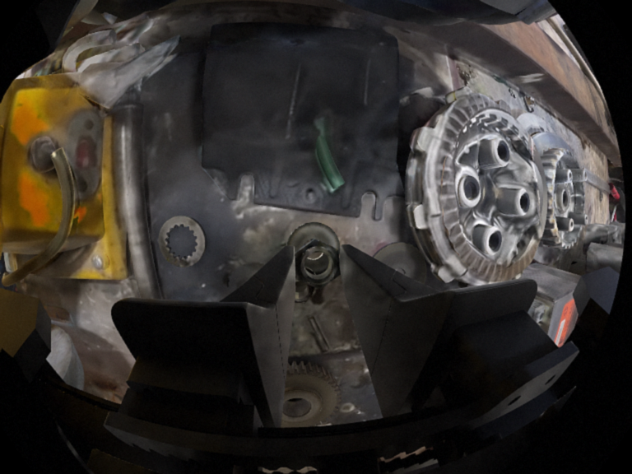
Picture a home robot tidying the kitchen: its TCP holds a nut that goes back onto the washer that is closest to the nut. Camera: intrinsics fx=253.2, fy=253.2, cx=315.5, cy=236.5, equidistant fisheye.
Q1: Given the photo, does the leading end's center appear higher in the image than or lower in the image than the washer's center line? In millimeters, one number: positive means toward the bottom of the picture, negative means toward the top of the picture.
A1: +3.2
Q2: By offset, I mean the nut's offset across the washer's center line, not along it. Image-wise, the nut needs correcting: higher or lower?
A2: Higher
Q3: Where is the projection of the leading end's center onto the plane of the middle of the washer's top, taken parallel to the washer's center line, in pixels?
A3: [311, 255]
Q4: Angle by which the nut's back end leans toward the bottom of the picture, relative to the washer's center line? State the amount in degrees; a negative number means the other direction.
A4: -5
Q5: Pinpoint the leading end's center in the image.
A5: [316, 262]
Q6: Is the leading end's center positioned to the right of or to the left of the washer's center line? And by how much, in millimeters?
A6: left, 1.4 mm
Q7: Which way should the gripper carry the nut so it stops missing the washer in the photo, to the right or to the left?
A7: It should carry it to the right.
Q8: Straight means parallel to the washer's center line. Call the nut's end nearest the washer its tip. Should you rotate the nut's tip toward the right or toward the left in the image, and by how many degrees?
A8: Toward the left, 5°
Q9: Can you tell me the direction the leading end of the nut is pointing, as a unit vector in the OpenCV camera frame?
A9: [-0.08, -0.06, 1.00]
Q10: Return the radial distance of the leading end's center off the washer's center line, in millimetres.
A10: 3.5 mm
